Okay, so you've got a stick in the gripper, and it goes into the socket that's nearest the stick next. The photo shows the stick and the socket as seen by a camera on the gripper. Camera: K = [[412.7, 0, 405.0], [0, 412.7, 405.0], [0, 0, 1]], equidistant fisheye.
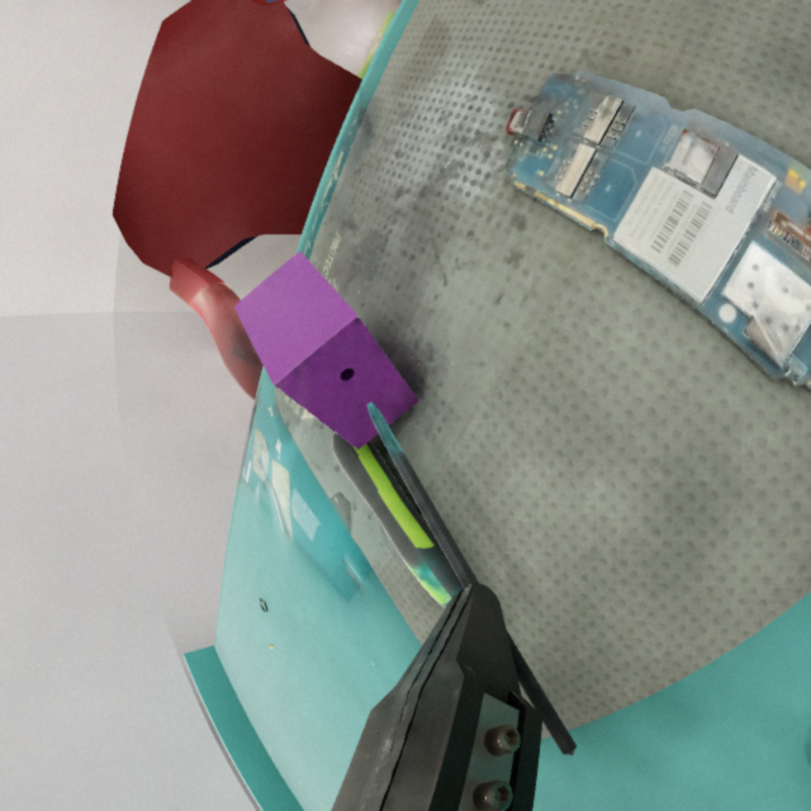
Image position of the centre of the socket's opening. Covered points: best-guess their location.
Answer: (347, 374)
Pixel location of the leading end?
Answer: (369, 404)
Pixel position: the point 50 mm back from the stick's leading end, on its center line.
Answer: (449, 547)
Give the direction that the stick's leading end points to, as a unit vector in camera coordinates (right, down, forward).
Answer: [-0.44, -0.72, 0.54]
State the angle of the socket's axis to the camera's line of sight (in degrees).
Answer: 50°
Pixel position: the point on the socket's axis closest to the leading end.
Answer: (362, 395)
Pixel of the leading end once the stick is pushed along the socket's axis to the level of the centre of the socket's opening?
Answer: (354, 384)
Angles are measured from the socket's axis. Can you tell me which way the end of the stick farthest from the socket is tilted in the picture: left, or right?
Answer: Left
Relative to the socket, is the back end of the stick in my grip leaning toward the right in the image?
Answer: No
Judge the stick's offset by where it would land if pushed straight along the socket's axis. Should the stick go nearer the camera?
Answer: Yes
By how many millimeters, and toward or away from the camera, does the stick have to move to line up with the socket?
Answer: 6 mm toward the camera.
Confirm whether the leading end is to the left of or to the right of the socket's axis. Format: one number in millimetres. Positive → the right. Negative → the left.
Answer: 0
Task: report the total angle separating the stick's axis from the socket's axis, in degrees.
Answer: 6°
